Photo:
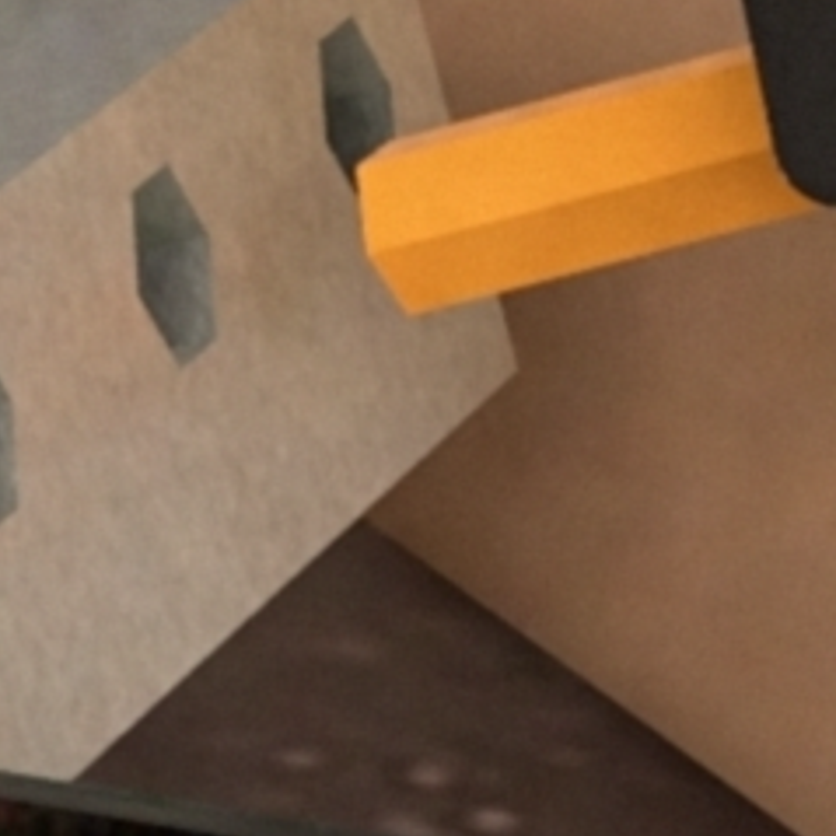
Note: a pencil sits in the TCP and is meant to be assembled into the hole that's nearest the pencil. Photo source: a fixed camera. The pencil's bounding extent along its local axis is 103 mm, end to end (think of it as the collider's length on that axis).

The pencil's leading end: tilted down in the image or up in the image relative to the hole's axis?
Down

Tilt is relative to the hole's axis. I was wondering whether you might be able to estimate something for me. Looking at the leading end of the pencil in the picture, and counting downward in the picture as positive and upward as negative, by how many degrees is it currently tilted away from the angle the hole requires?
+4°

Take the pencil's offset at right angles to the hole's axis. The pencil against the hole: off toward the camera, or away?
away

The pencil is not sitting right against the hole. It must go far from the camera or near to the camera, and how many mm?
Near to the camera, by 8.0 mm.

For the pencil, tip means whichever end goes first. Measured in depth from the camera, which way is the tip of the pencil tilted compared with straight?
Away from the camera

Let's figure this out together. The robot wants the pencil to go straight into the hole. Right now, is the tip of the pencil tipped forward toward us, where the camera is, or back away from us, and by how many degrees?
Back away from us, 3 degrees.

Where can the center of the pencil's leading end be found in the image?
[399, 228]

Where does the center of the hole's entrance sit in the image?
[174, 266]

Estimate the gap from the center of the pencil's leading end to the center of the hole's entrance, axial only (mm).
7.1 mm

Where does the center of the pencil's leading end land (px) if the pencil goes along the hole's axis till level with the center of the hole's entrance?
[247, 257]
